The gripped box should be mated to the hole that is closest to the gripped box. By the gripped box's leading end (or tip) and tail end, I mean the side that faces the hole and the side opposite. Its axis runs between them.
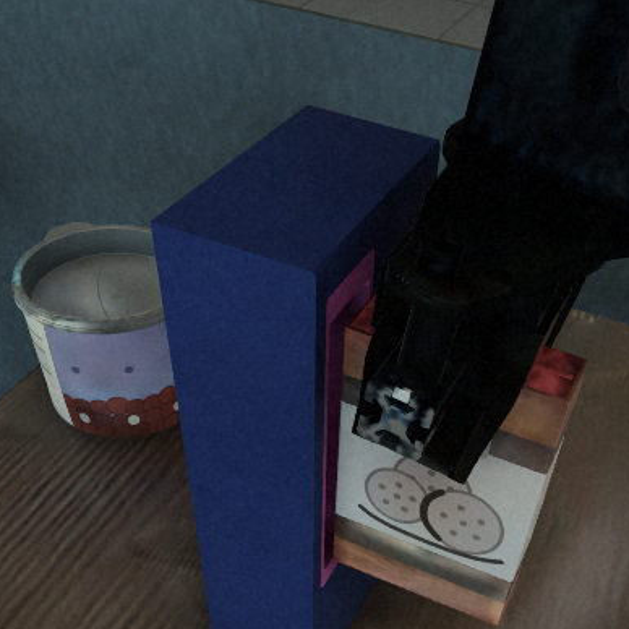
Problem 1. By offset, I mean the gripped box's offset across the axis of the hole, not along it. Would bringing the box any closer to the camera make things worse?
Yes
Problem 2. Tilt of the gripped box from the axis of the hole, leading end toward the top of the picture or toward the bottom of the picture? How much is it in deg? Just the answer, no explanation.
1° up
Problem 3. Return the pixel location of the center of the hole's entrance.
(344, 441)
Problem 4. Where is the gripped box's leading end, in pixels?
(351, 441)
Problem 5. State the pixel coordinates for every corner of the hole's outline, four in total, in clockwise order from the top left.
(370, 275), (354, 523), (323, 572), (329, 323)
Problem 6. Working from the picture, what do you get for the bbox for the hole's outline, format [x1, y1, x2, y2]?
[323, 275, 370, 572]
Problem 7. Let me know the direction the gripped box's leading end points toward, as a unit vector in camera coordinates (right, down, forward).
[-0.92, -0.35, 0.20]
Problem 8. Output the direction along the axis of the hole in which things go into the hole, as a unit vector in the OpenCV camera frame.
[-0.92, -0.34, 0.20]
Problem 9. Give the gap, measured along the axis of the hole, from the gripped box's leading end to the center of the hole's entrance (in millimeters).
2.3
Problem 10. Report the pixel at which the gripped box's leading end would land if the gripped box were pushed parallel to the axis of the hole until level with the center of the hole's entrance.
(342, 438)
